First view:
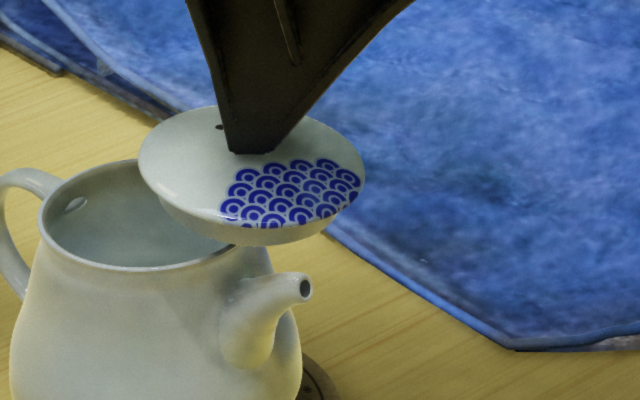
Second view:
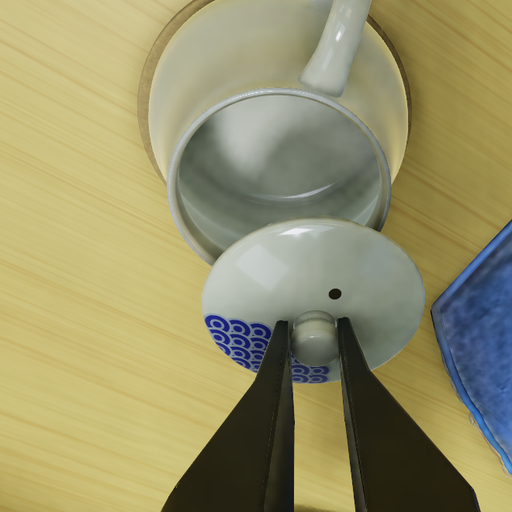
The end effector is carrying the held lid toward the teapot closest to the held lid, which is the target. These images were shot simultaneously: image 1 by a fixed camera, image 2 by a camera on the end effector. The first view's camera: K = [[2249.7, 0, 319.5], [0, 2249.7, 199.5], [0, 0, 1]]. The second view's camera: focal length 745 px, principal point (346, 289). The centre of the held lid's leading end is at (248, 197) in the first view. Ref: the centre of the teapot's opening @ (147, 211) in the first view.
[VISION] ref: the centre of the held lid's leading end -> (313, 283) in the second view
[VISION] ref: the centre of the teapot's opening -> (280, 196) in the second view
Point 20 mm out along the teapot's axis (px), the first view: (144, 149)
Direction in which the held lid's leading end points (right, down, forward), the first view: [-0.10, 0.84, 0.54]
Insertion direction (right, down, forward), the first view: [0.01, 0.86, 0.51]
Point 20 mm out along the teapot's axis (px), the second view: (280, 233)
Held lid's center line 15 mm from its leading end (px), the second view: (314, 318)
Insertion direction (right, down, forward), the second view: [-0.07, -0.58, 0.81]
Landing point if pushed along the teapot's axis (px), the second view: (312, 276)
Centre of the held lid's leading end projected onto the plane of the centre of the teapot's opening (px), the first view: (249, 208)
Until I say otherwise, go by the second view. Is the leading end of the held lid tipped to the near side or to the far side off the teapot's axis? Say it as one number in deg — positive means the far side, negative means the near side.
-6
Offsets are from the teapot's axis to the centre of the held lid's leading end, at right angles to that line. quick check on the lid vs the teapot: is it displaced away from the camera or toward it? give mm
away from the camera, 27 mm
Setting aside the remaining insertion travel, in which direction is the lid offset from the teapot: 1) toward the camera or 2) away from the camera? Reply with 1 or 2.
2
